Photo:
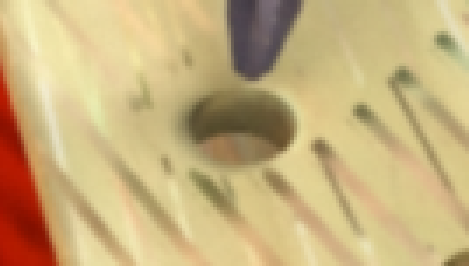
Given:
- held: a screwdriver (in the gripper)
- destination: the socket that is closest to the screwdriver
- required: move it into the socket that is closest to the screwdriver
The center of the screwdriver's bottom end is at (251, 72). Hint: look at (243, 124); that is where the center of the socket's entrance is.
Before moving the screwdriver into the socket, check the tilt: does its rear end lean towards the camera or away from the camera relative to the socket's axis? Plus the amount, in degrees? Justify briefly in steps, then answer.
If it were straight, the screwdriver would be seen about 47° from end-on
It's seen about 52° from end-on
Its rear end leans 52 - 47 = 5° away from the camera, so its bottom points towards the camera
Answer: 5 deg away
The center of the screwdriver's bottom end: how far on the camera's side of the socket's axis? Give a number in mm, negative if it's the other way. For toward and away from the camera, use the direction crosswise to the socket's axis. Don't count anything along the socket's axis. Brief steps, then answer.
Bottom at (251, 72), socket at (243, 124)
Gap along the axis ≈ 2.8 mm
Pushed straight in, it lands at (249, 87)
Its miss has a component of 37.2 px away from the camera
Scale that way ≈ 5.14 px/mm
Offset = 37.2 / 5.14 = 7.2 mm
Answer: -7.2
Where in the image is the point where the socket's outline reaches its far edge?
(249, 86)
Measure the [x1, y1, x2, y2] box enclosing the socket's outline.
[190, 86, 297, 163]
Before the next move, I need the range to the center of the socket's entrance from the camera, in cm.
20.6 cm
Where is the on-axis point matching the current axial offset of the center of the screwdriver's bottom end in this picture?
(245, 109)
